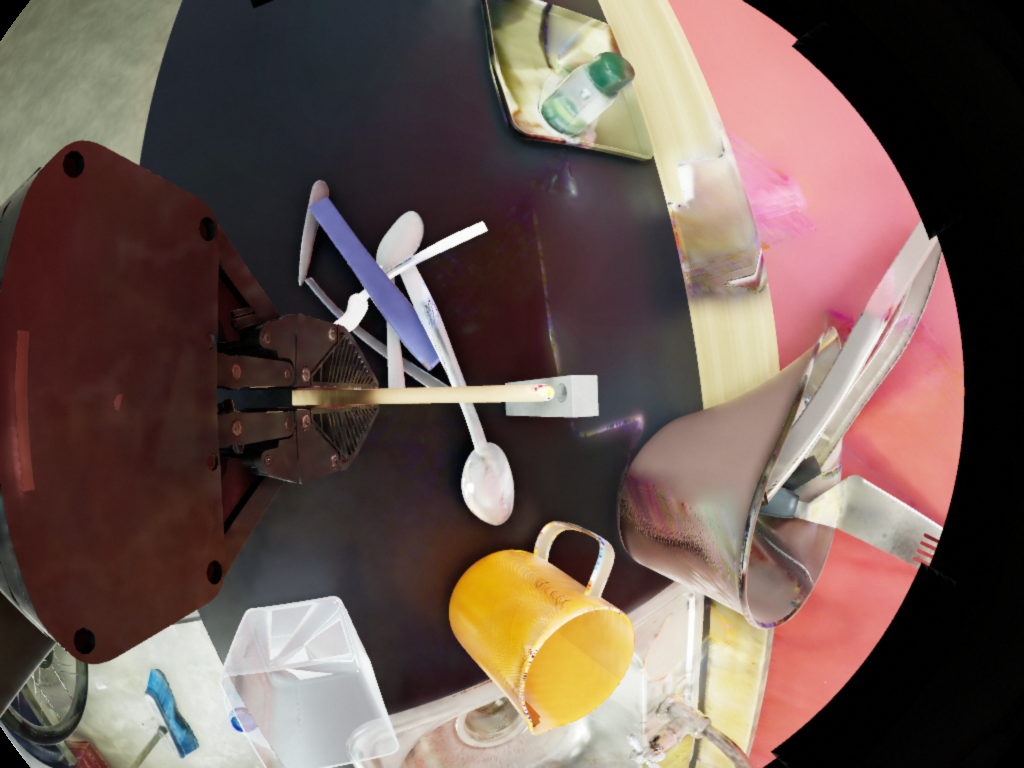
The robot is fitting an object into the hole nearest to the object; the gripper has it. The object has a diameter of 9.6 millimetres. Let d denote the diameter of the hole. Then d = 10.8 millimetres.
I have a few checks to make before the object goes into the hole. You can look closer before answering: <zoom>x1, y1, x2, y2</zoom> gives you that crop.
<zoom>490, 350, 590, 450</zoom>
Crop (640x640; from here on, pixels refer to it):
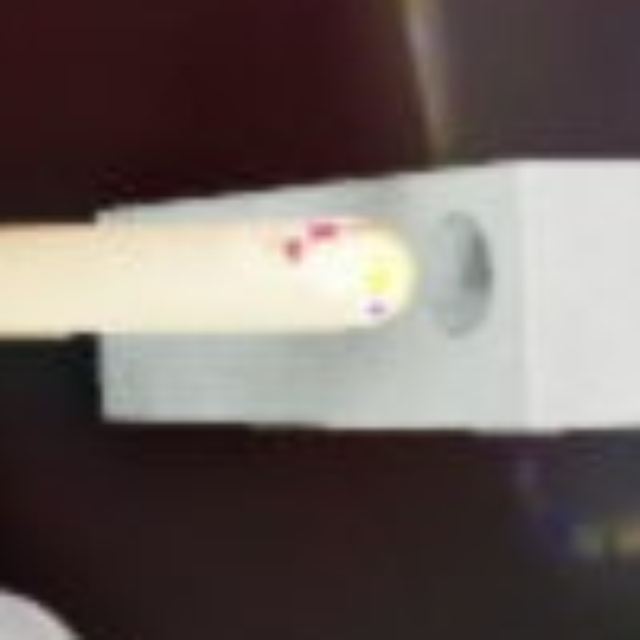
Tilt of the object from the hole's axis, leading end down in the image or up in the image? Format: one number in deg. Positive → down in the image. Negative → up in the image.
0
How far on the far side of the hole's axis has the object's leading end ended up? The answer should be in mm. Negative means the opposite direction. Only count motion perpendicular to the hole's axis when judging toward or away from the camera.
7.5
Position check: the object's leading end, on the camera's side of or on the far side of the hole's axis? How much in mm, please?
7.5 mm to the far side
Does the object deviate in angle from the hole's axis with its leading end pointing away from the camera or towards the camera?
Towards
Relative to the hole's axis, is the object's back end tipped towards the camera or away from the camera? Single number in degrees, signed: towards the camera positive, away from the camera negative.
-3
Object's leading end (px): (406, 272)
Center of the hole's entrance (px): (456, 274)
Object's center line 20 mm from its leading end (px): (199, 277)
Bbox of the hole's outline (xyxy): [421, 212, 492, 336]
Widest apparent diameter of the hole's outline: 125 px
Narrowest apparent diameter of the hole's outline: 71 px
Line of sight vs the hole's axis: 56°
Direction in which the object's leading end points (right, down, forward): [0.91, -0.01, 0.41]
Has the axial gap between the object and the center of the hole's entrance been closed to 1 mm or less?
Yes
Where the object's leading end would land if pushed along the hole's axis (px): (407, 272)
